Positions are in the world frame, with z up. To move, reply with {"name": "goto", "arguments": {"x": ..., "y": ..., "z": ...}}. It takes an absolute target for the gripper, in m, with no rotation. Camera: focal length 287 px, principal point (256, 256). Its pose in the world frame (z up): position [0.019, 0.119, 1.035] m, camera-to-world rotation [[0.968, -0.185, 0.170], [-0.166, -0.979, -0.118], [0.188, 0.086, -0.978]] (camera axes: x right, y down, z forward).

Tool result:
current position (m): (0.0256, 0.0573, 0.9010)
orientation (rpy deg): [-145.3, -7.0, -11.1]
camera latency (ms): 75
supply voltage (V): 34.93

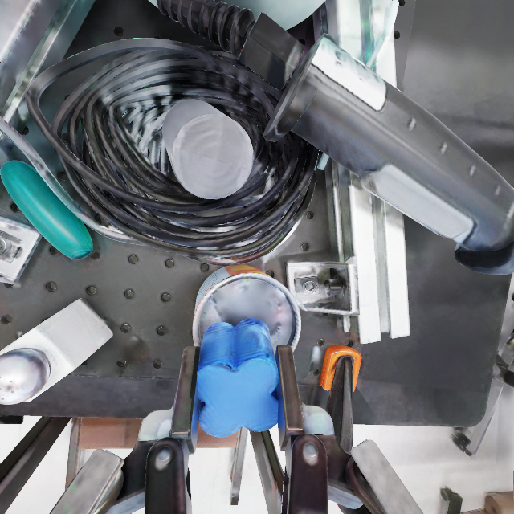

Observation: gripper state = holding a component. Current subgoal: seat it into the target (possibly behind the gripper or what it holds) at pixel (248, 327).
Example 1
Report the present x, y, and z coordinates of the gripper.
(0.0256, 0.0573, 0.9010)

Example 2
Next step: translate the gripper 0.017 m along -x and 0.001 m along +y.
{"name": "goto", "arguments": {"x": 0.0086, "y": 0.0583, "z": 0.9010}}

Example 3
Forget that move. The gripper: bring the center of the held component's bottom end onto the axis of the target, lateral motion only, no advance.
{"name": "goto", "arguments": {"x": 0.0342, "y": 0.0665, "z": 0.9010}}
